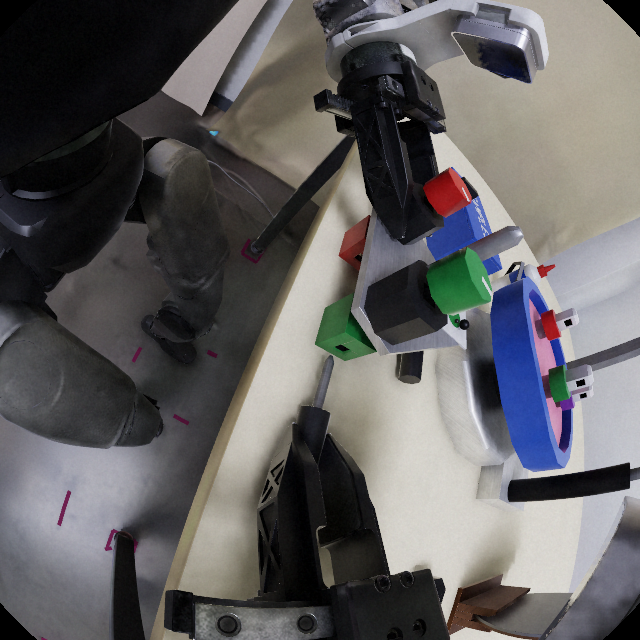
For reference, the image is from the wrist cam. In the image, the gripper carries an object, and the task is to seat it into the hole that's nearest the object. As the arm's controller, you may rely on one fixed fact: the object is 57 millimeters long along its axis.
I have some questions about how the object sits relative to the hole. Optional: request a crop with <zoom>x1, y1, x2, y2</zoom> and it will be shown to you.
<zoom>280, 340, 380, 440</zoom>
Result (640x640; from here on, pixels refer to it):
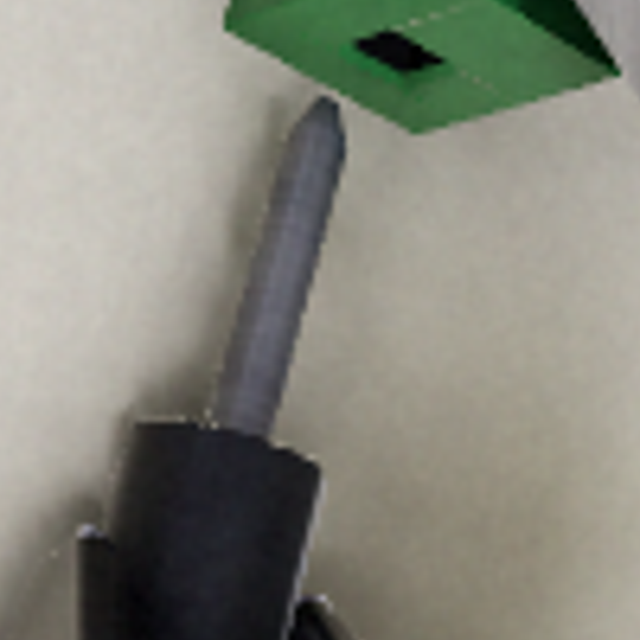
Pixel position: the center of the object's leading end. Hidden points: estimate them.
(328, 99)
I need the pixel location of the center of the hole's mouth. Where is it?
(396, 57)
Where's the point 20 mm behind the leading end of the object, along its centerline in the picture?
(264, 334)
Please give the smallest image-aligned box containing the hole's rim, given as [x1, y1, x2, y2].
[344, 31, 450, 82]
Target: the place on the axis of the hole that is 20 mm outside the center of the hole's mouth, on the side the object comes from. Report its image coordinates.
(340, 284)
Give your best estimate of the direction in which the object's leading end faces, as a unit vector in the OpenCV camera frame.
[0.25, -0.83, 0.49]
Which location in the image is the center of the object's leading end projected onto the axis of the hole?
(381, 119)
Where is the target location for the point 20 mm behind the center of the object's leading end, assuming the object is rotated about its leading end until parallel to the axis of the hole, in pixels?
(265, 333)
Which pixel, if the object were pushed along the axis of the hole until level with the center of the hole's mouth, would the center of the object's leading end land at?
(344, 37)
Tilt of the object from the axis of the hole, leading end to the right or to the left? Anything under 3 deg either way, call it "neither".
neither
